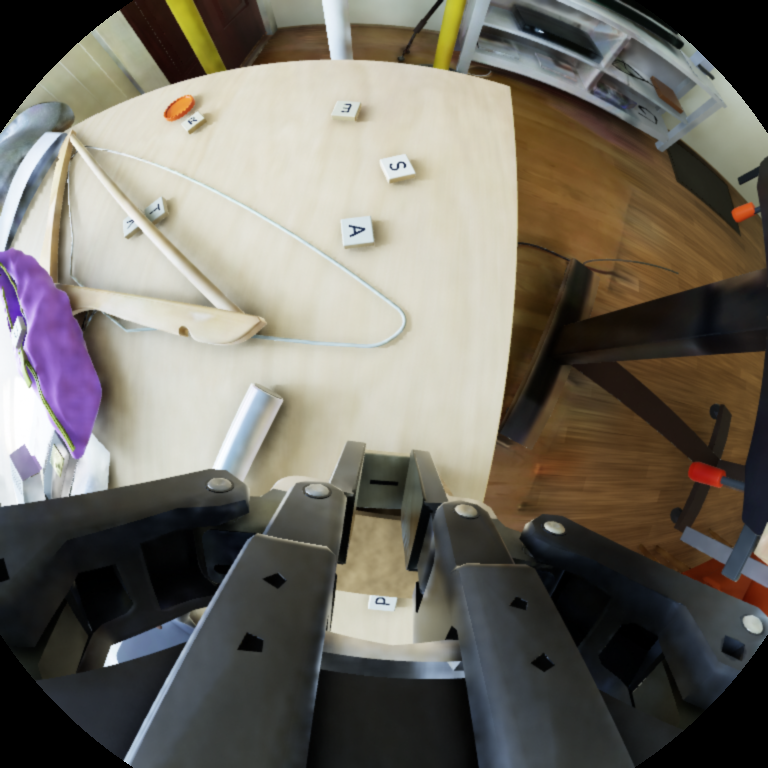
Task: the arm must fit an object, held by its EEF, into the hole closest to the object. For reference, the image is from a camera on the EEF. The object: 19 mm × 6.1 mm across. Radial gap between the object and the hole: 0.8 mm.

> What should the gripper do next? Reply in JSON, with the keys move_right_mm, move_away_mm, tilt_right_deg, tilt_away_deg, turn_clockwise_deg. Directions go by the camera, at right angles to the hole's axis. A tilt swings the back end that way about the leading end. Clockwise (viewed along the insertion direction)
{"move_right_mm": 2.4, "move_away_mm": 2.8, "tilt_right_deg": 0, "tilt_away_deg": -1, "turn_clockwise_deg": 13}
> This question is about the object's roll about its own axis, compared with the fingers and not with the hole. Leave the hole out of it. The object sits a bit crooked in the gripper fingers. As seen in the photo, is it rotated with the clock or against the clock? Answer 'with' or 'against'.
against
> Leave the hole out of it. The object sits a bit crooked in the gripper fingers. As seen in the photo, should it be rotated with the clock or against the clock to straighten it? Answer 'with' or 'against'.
with
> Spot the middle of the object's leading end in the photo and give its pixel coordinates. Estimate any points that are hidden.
[377, 505]
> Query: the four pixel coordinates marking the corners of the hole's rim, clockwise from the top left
[355, 501], [411, 508], [413, 517], [354, 509]
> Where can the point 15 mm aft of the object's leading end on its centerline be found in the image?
[384, 464]
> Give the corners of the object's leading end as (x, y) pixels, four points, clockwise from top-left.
[348, 500], [401, 503], [406, 509], [351, 507]
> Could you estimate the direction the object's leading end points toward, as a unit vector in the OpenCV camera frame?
[-0.16, 0.99, 0.00]
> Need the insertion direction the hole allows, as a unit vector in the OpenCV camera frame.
[-0.16, 0.99, 0.02]
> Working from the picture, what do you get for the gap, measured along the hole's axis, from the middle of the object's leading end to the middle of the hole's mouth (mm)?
2.5 mm
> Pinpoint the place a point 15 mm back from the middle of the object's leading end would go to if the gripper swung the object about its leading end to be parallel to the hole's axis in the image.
[384, 464]
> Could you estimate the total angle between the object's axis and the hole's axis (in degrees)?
0.9°
